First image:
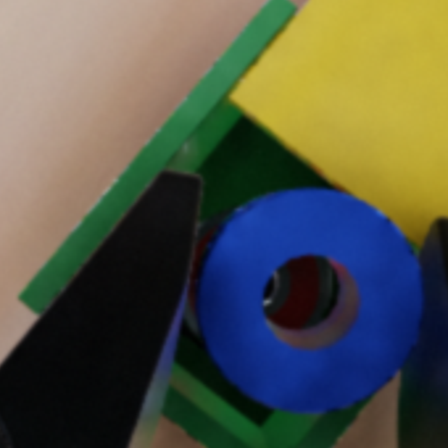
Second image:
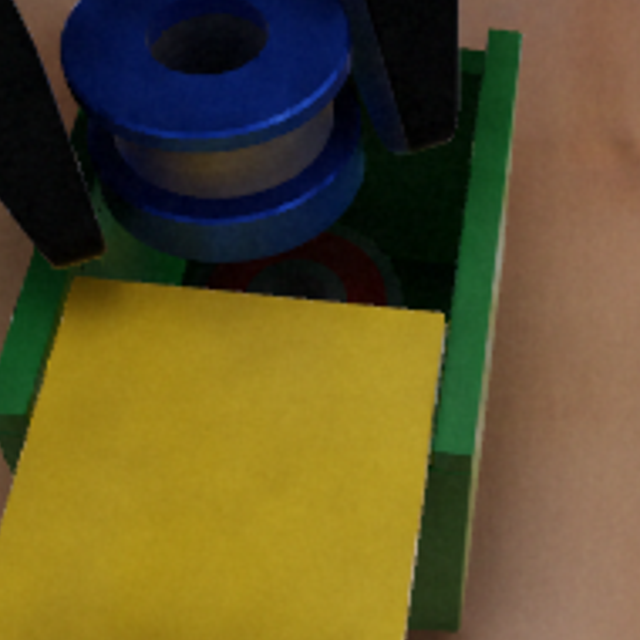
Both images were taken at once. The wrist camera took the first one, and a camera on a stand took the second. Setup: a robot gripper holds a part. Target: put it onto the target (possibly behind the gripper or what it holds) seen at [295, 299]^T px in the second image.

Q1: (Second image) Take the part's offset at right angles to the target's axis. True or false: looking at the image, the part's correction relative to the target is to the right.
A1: True
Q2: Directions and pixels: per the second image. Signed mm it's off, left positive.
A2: 3 mm
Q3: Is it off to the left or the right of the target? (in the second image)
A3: left
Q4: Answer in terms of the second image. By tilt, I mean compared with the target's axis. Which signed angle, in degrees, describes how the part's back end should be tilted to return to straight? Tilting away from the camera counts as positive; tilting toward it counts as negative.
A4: -5°
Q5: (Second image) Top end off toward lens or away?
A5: away
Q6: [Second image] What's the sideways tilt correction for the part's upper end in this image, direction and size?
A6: Right, 2°
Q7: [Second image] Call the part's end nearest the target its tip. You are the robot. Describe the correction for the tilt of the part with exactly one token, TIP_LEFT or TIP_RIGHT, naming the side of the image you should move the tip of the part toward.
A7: TIP_LEFT
